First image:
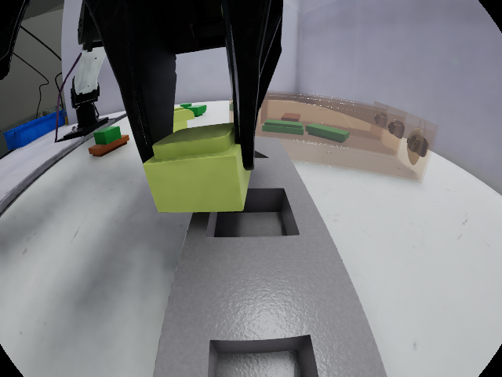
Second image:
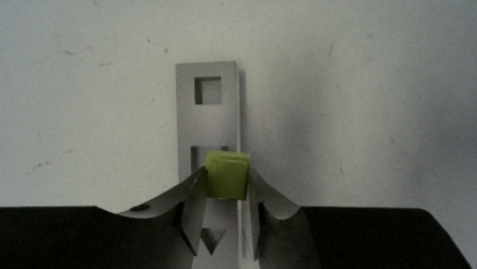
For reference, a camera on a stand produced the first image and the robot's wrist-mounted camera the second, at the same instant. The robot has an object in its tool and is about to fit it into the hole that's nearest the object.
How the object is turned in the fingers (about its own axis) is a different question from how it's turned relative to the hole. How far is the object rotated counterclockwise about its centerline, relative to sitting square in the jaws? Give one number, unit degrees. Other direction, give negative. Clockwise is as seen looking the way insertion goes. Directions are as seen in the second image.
-5
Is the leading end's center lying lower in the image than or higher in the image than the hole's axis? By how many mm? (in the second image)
3.0 mm lower
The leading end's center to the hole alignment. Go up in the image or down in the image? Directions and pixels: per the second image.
up
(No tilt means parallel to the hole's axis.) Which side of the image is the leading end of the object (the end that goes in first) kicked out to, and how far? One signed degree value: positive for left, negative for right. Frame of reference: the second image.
6°
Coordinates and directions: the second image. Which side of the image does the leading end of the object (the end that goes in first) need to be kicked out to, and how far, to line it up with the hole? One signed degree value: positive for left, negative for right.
-6°
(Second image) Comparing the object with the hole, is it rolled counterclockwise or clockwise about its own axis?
clockwise
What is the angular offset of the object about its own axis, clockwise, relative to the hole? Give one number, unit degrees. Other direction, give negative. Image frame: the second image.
+7
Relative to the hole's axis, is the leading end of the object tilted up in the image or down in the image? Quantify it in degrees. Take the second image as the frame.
3° up
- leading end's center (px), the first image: (208, 190)
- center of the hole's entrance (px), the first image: (251, 208)
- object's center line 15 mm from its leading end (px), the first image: (201, 154)
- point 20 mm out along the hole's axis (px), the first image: (252, 163)
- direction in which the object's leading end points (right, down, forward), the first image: [0.09, 0.88, 0.46]
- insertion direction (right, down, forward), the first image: [-0.01, 0.86, 0.50]
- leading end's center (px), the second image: (227, 170)
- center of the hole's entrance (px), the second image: (209, 165)
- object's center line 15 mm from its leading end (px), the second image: (226, 176)
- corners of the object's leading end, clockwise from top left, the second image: (210, 149), (249, 153), (245, 191), (206, 187)
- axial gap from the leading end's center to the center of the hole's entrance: 7.0 mm
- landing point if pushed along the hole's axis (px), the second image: (229, 168)
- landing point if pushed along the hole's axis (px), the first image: (210, 204)
